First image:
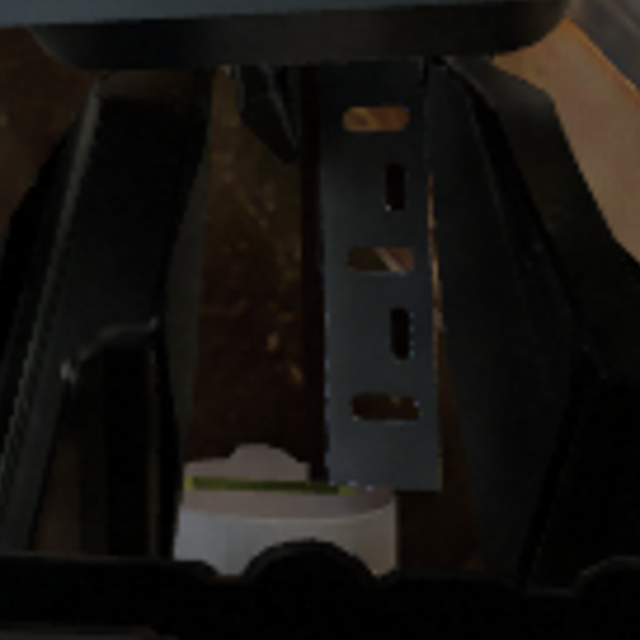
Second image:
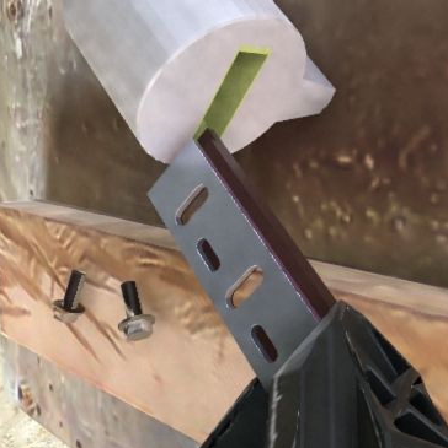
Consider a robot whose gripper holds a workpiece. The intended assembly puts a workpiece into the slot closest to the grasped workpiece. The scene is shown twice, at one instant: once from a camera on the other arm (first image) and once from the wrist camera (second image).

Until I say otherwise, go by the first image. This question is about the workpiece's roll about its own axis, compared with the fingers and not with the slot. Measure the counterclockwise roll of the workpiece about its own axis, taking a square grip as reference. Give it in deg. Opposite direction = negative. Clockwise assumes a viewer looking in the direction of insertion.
-5.0
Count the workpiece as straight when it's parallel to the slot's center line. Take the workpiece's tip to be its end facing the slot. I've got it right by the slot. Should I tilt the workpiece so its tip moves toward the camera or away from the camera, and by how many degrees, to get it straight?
Tip toward the camera, 4.5°
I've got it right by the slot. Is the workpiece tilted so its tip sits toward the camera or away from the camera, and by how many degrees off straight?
Tip away from the camera, 4.5°
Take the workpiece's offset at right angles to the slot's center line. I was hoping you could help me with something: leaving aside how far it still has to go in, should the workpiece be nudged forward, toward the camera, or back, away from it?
back
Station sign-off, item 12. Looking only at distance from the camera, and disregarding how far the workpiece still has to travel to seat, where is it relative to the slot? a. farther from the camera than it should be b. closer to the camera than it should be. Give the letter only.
b
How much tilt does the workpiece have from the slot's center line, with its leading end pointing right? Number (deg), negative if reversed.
3.3
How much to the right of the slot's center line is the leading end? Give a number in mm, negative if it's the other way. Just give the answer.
18
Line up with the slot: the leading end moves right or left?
left
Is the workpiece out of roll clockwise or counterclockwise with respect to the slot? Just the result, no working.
clockwise
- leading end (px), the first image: (373, 483)
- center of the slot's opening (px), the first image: (268, 485)
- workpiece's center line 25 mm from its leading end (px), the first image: (369, 333)
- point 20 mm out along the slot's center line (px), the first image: (273, 368)
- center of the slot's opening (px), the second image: (227, 99)
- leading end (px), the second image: (179, 162)
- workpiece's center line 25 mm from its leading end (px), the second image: (228, 237)
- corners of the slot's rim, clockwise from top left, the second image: (239, 51), (268, 54), (218, 141), (189, 142)
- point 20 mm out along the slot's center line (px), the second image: (272, 160)
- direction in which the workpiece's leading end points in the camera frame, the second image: [-0.54, -0.74, 0.40]
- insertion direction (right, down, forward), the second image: [-0.56, -0.77, 0.31]
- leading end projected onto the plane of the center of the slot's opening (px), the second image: (174, 154)
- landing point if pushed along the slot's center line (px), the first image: (373, 500)
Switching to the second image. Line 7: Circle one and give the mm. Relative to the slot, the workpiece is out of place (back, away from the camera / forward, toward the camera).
Back, away from the camera, 6 mm
